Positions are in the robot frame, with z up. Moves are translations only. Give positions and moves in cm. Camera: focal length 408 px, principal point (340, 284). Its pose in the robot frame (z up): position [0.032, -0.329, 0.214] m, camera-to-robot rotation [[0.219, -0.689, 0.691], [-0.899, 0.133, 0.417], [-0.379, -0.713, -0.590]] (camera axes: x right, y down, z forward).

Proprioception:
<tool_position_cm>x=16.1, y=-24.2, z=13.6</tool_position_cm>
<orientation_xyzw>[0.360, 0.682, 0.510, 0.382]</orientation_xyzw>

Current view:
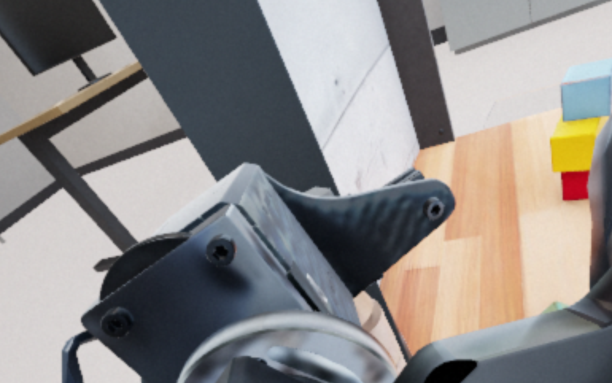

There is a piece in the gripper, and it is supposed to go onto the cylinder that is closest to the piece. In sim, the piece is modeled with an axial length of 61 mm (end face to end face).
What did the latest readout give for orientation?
[0.360, 0.682, 0.510, 0.382]
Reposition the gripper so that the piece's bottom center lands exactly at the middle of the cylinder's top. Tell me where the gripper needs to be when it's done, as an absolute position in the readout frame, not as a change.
x=16.1, y=-24.2, z=13.3
